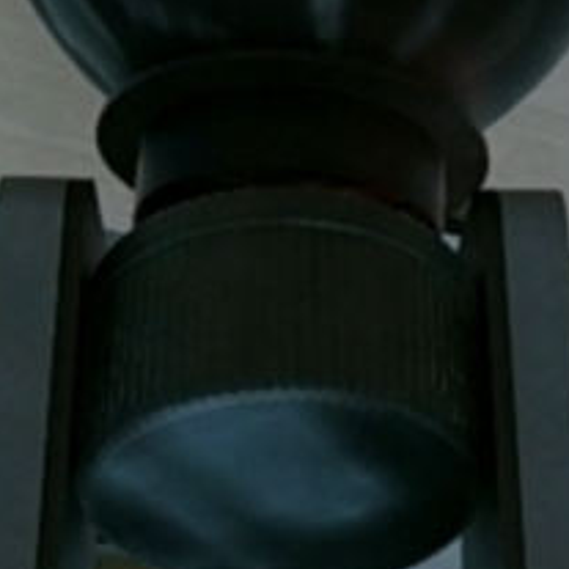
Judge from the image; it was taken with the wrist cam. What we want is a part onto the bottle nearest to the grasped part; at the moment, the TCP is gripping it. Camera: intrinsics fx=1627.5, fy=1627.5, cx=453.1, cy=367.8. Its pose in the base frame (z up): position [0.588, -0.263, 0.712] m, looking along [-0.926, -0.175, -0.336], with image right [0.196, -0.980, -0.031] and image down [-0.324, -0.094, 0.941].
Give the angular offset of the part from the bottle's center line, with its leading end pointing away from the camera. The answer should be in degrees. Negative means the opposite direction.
16
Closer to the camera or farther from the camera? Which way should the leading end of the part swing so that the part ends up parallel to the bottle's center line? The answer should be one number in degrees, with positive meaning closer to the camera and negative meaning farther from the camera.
16
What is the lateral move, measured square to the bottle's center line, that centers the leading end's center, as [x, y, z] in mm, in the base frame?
[0.2, 0.1, 0.0]
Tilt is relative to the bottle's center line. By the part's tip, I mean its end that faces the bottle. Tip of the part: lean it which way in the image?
Right
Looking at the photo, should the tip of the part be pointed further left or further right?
It should be pointed further right.
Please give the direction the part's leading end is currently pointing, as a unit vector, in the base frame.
[-0.28, 0.03, -0.96]
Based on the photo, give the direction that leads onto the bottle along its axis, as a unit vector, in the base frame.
[0.00, 0.00, -1.00]
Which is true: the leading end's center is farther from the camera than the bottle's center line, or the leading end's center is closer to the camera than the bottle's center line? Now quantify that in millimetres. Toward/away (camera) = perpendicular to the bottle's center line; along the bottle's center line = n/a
0.2 mm farther
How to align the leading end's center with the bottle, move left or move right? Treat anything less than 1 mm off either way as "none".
none
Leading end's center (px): (284, 315)
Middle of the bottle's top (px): (294, 161)
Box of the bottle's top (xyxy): [94, 60, 489, 240]
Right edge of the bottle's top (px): (489, 177)
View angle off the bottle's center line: 63°
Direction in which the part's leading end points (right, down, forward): [-0.06, -0.82, 0.58]
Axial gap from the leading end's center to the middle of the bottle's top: 13.5 mm
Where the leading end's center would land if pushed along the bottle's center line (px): (295, 162)
